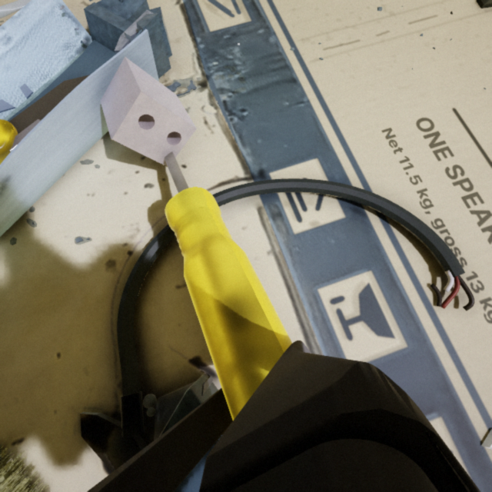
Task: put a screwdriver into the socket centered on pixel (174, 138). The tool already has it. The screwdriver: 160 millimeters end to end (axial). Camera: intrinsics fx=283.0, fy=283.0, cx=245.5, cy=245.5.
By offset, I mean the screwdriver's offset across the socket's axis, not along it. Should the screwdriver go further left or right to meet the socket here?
right
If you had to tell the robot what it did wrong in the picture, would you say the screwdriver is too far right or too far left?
I'd say it's too far left.
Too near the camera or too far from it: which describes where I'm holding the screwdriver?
Too far from it.
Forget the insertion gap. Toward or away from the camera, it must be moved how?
Toward the camera
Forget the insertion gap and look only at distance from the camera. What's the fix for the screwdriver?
Move it toward the camera.
